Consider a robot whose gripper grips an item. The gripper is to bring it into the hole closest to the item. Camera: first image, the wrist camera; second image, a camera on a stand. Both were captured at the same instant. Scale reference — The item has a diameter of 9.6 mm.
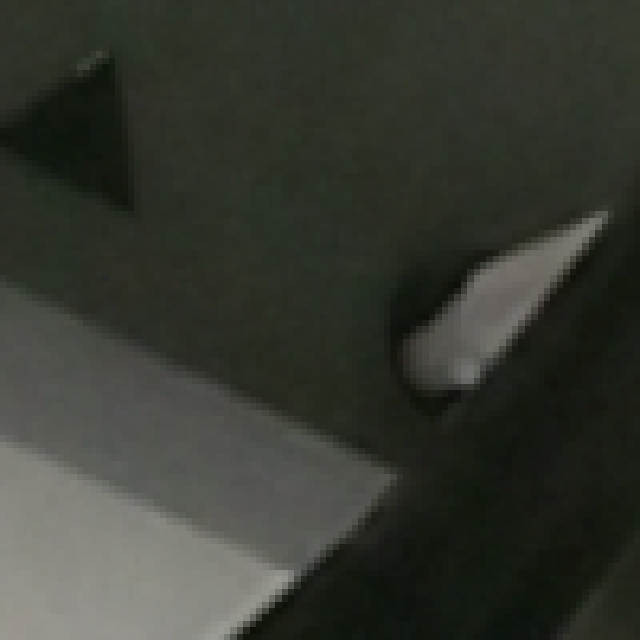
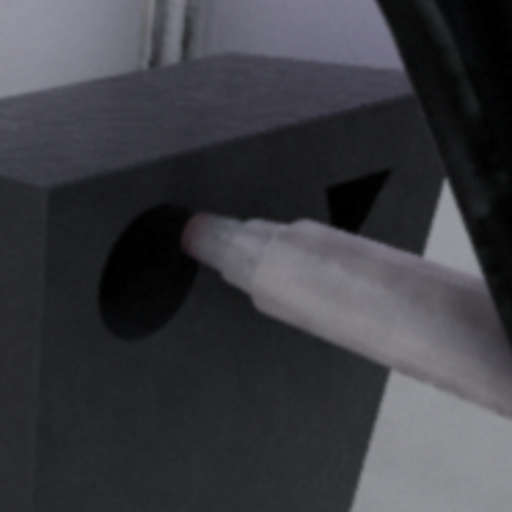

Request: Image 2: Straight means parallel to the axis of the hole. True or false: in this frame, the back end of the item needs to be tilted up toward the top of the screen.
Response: True
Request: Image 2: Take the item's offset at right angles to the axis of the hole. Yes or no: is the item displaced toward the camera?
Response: No
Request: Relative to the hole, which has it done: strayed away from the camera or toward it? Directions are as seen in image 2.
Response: away
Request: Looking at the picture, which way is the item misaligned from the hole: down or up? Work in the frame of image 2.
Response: Up
